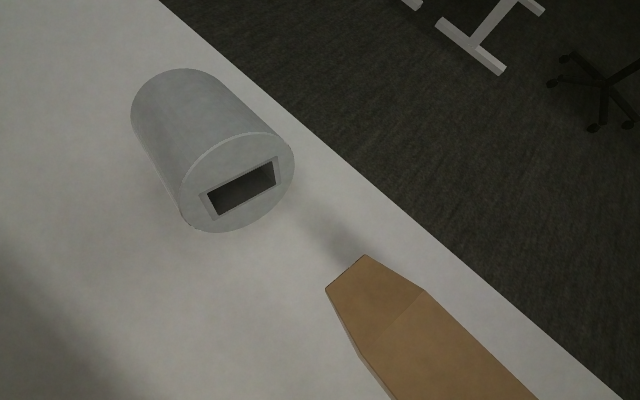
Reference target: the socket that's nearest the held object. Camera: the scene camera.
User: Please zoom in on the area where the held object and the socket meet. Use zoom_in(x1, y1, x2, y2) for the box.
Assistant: zoom_in(110, 10, 500, 400)
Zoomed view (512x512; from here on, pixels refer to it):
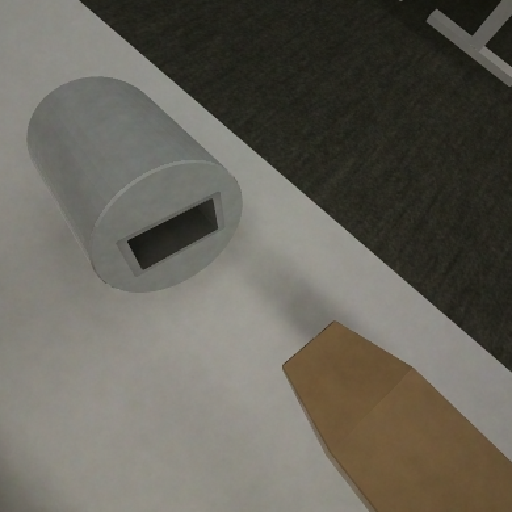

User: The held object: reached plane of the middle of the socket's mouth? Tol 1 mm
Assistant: No

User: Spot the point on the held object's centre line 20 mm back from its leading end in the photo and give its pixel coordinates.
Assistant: [400, 445]

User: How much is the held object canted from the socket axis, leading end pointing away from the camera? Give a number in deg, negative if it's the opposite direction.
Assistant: -0.6

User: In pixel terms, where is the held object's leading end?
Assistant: [308, 343]

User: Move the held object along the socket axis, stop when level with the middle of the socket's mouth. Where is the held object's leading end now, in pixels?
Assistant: [190, 210]

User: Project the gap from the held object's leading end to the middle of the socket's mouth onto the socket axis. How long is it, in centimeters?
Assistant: 4.05 cm

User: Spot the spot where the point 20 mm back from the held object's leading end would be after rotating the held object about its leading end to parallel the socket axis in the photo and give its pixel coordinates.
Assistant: [399, 446]

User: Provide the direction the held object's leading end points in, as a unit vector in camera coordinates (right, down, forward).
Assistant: [-0.63, -0.63, 0.45]

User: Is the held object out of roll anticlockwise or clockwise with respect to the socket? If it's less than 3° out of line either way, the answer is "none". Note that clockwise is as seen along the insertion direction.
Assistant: Anticlockwise

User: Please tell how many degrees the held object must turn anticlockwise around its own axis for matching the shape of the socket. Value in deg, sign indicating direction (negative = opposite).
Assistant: -5.4

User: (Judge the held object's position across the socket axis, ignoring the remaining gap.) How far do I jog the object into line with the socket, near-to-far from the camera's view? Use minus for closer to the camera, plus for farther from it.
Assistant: +3.7 mm

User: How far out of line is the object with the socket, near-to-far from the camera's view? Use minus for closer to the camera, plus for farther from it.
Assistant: -3.7 mm

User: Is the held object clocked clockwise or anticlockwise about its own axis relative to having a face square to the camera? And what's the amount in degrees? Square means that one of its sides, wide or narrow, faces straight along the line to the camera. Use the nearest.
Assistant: Clockwise, 13.7°

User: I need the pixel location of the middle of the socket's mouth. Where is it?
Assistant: [177, 234]
